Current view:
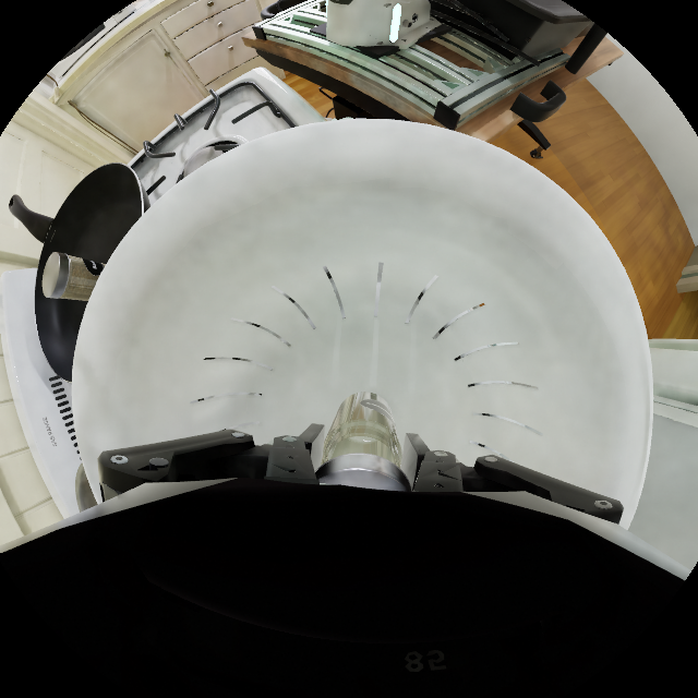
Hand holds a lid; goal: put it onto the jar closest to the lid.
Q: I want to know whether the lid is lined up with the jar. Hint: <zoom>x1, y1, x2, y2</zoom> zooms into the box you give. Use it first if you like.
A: <zoom>270, 400, 440, 570</zoom>
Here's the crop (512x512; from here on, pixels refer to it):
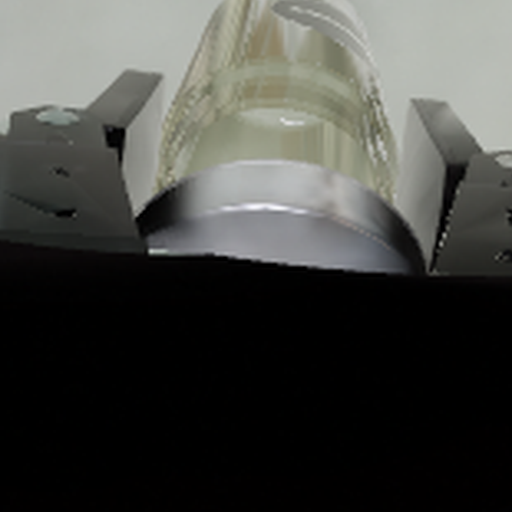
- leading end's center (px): (268, 295)
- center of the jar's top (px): (272, 209)
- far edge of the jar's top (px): (264, 307)
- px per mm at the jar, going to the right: 6.3
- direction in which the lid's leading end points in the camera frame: [0.06, -0.06, 1.00]
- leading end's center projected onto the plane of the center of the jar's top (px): (273, 233)
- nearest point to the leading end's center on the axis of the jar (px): (267, 269)

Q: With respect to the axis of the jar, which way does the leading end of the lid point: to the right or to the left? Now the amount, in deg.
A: left, 1°

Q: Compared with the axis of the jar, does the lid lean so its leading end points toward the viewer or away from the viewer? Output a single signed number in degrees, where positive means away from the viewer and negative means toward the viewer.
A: -1

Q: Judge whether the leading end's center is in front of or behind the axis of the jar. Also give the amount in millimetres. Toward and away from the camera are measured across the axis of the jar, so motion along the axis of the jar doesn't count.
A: behind, 4.4 mm

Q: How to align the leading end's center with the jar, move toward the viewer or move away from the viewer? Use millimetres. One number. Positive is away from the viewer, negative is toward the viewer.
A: -4.4
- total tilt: 1°
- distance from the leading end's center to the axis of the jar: 4.5 mm
